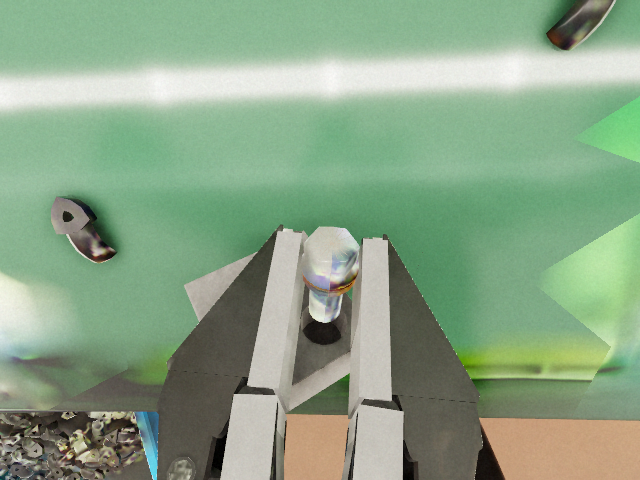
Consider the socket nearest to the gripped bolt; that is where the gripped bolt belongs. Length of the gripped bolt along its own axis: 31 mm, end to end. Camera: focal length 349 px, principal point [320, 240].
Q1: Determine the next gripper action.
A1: Swing the gripped bolt's tail end 9 deg closer to the camera, pivoting on its leading end. Then push it straight in.
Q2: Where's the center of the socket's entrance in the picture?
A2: [323, 321]
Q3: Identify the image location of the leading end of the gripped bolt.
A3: [324, 310]
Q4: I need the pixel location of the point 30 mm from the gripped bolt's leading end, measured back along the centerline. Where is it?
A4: [331, 245]
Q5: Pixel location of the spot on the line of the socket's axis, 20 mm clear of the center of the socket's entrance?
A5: [327, 296]
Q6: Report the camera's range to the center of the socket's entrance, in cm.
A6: 11.9 cm
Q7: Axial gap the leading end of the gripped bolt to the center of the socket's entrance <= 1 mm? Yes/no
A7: No
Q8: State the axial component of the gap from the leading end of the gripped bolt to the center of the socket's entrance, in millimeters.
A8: 11 mm
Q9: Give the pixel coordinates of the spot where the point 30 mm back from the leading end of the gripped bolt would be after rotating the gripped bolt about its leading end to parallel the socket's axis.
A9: [331, 261]
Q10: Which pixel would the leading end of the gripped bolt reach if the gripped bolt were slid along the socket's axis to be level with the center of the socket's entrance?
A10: [322, 322]
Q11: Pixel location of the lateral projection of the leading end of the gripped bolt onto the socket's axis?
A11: [325, 309]
